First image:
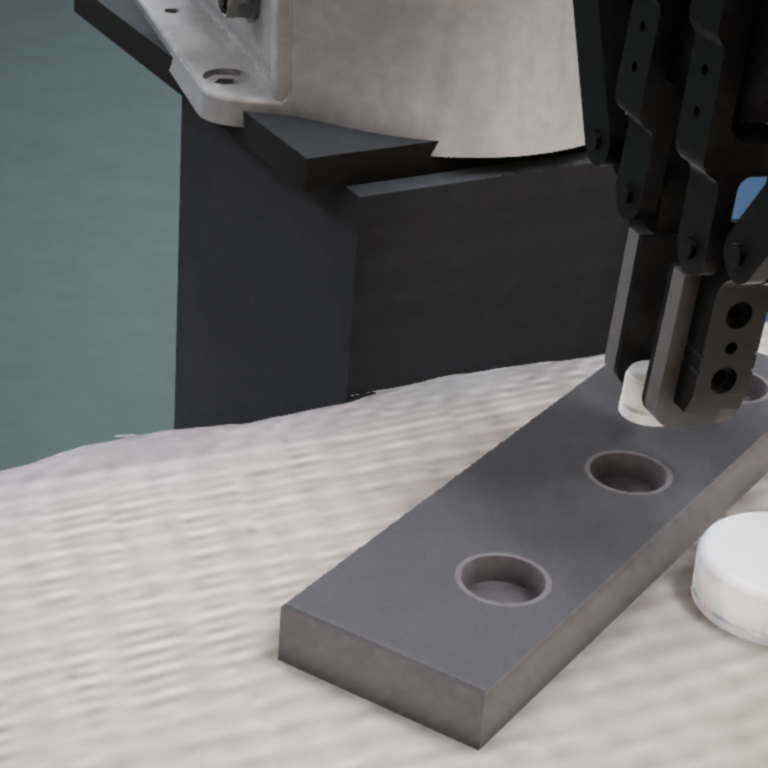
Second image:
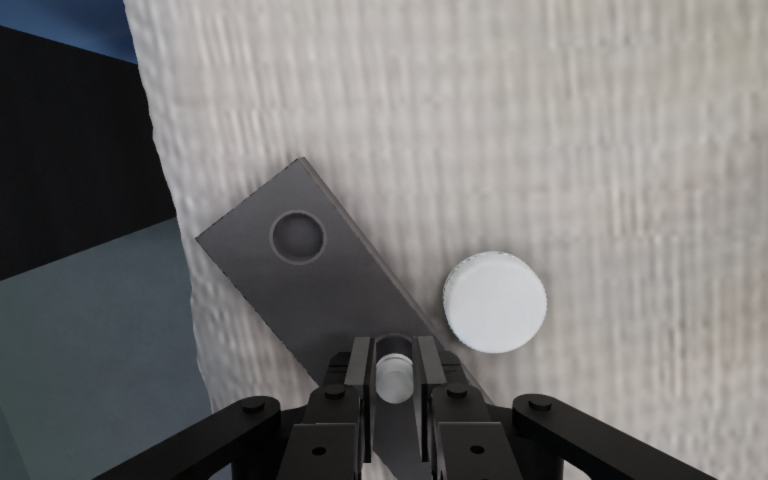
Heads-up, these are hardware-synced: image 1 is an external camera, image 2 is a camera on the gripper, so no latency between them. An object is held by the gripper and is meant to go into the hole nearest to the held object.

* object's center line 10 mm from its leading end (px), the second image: (395, 387)
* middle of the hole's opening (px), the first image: (628, 472)
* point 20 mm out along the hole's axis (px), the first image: (639, 396)
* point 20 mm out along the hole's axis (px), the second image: (393, 385)
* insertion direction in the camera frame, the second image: [0.02, -0.21, 0.98]
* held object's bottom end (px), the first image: (648, 412)
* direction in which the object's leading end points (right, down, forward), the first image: [-0.06, 0.89, 0.46]
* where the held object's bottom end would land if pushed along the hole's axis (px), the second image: (394, 351)

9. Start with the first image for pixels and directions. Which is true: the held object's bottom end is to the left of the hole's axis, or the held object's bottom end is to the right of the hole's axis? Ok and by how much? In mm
2.6 mm right

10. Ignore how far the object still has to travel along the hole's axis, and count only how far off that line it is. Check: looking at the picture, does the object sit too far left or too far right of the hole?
Too far right

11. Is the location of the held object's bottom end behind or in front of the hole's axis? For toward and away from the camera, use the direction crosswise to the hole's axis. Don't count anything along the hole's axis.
behind
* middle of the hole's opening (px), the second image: (393, 358)
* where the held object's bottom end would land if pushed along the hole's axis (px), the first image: (639, 471)
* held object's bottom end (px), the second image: (395, 371)
